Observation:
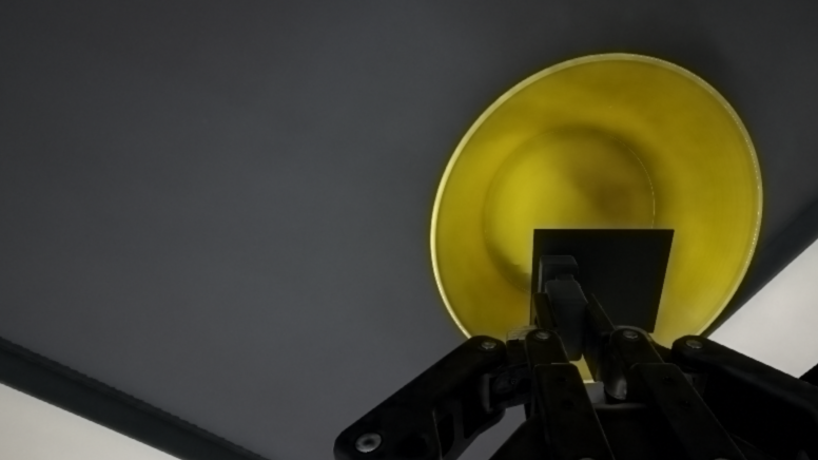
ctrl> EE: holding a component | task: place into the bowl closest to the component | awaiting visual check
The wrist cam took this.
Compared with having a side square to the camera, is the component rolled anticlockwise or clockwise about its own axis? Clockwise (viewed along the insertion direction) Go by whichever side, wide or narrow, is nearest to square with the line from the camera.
Clockwise

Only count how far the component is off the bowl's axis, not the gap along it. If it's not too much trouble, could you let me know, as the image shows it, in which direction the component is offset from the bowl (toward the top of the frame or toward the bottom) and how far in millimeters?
Toward the bottom of the frame, 19.2 mm

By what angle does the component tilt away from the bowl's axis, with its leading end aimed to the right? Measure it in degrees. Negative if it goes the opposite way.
+4

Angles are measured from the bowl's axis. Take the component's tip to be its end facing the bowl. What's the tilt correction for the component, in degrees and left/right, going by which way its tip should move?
4° left
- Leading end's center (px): x=596, y=283
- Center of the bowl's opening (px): x=598, y=247
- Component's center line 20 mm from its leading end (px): x=606, y=299
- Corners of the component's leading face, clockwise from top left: x=533, y=228, x=673, y=228, x=652, y=331, x=529, y=331
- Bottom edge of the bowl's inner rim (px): x=583, y=380
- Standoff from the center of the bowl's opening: 3.9 mm
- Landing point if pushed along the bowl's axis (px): x=594, y=280
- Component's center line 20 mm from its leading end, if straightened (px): x=609, y=298
